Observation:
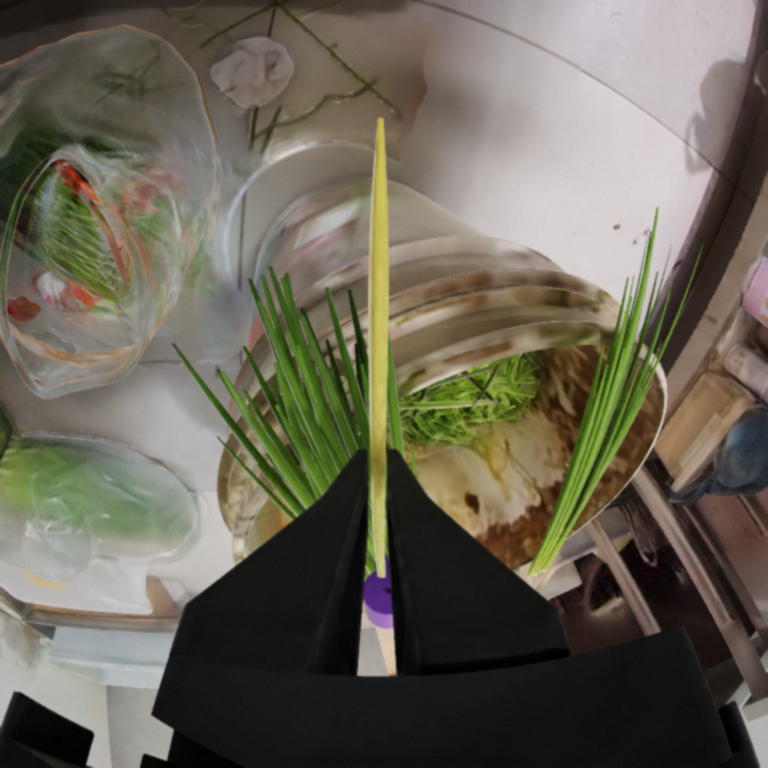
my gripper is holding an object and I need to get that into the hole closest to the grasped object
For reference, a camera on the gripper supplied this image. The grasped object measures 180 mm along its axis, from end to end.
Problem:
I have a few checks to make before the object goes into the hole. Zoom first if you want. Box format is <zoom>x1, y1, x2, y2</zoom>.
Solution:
<zoom>330, 530, 430, 630</zoom>
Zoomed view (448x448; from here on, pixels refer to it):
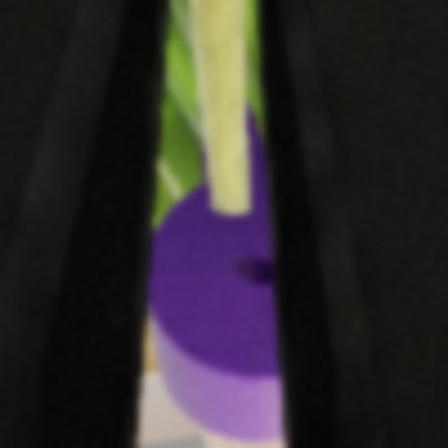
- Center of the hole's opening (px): (259,271)
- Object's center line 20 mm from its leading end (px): (231,140)
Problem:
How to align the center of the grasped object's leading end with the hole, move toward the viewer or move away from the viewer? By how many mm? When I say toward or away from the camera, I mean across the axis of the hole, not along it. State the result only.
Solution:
5.1 mm toward
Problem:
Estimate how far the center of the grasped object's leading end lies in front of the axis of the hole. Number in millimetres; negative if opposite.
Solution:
-5.1
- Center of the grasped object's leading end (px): (231,213)
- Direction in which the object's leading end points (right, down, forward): [0.00, 0.76, 0.65]
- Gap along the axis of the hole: 5.0 mm
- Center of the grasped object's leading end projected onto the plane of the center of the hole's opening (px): (231,228)
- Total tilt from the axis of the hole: 1°
